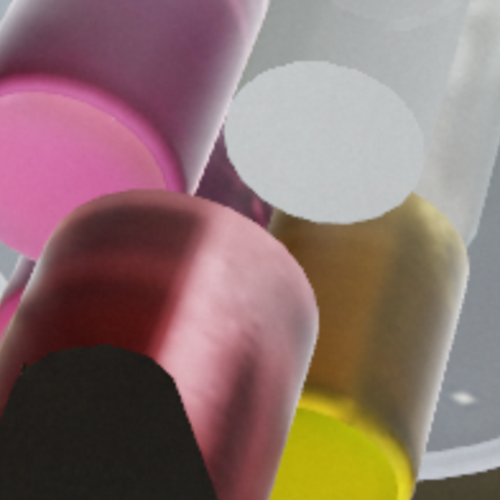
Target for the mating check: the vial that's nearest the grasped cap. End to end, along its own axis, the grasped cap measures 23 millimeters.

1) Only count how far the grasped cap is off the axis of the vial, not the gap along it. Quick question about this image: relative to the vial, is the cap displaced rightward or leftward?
It's displaced leftward.

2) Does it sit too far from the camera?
Yes.
